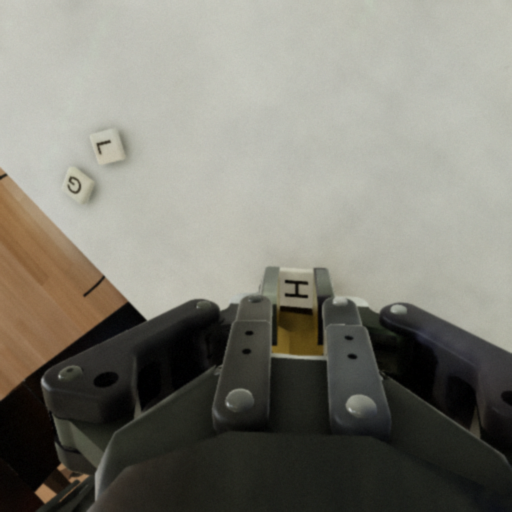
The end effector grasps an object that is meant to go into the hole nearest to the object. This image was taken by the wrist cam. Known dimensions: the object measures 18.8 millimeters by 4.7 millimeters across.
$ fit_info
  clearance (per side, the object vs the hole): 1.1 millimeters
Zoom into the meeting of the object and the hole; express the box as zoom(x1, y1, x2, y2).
zoom(240, 250, 340, 350)
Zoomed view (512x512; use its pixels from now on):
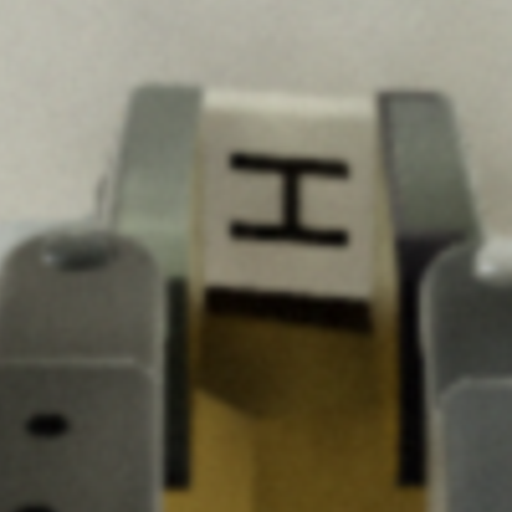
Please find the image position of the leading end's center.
[294, 285]
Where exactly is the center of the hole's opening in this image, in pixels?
[301, 304]
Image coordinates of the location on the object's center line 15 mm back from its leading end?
[296, 140]
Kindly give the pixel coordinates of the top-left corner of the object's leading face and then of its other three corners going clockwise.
[202, 265], [396, 282], [391, 305], [193, 287]
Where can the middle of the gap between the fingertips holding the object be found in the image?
[292, 167]
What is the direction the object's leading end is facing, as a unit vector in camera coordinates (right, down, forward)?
[0.03, 0.94, 0.34]
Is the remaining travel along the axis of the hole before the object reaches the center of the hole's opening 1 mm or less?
yes
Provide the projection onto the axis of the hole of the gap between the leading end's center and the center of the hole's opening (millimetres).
0.5 mm
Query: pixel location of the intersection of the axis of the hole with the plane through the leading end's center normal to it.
[301, 300]
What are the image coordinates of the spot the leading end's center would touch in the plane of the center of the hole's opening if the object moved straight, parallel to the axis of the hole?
[294, 289]
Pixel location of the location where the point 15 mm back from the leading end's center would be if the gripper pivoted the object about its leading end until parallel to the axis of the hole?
[299, 141]
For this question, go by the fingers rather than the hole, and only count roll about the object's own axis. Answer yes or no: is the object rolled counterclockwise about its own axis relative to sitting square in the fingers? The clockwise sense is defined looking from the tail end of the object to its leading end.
no
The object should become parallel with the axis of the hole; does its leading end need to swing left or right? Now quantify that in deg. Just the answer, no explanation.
left, 1°
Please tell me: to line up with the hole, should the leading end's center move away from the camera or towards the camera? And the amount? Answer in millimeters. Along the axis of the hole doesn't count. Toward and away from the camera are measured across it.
towards, 3.0 mm
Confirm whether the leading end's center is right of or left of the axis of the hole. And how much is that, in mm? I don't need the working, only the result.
left, 0.7 mm
